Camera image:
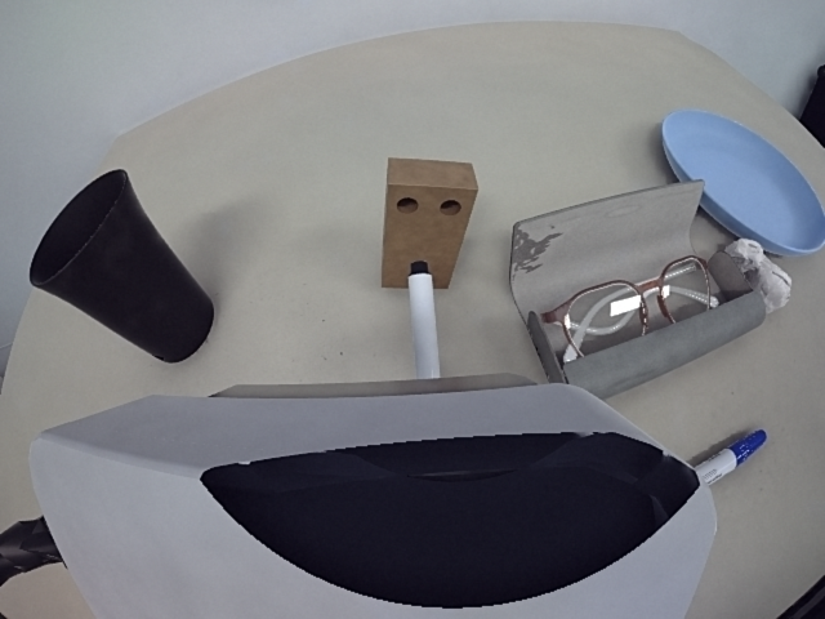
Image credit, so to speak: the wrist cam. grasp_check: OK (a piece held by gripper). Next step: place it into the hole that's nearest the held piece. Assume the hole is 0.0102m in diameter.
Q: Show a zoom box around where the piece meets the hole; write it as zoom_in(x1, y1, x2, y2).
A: zoom_in(330, 160, 530, 360)
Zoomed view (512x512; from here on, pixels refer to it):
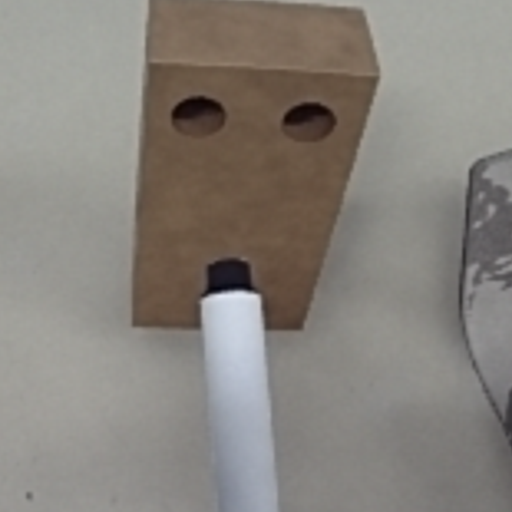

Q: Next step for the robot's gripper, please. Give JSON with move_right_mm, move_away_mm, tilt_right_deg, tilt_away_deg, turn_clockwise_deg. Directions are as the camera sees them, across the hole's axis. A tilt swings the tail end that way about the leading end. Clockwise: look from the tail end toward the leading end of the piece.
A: {"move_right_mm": -3.3, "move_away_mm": 2.0, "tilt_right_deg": -1, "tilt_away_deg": -22, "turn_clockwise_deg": 0}
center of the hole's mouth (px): [198, 117]
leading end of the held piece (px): [227, 264]
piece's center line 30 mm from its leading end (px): [243, 455]
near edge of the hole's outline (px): [197, 96]
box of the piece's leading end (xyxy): [204, 256, 251, 270]
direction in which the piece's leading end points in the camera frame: [-0.08, -0.98, 0.17]

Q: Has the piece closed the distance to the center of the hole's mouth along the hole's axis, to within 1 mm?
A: no
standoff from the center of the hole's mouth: 36.2 mm
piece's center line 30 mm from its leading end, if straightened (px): [239, 433]
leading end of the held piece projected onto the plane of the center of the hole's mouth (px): [216, 108]
